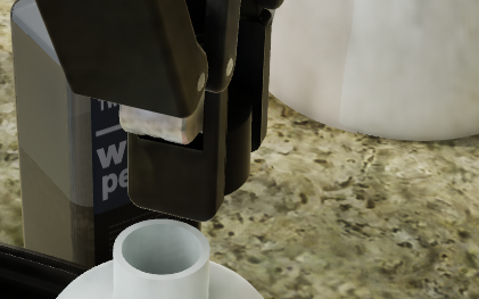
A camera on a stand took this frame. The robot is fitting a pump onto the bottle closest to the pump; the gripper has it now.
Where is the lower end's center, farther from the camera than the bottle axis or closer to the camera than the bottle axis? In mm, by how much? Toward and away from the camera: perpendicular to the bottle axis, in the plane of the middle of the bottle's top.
7.3 mm farther
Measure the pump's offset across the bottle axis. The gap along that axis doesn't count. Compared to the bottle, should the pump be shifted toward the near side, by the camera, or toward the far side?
Toward the near side, 7.3 mm.
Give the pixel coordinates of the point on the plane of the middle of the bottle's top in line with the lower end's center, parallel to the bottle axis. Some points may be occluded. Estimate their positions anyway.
[193, 230]
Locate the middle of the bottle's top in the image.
[161, 248]
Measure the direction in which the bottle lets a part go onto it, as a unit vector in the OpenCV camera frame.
[-0.03, 0.81, 0.58]
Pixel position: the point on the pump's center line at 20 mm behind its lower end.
[194, 100]
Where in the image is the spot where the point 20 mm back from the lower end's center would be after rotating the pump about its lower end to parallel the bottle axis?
[195, 101]
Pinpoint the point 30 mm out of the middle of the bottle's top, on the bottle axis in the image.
[162, 149]
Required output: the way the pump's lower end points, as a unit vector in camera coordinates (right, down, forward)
[-0.02, 0.82, 0.57]
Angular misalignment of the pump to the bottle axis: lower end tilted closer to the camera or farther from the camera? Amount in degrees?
1 deg closer
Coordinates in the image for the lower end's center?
[194, 169]
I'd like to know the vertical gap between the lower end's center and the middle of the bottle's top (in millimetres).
19.1
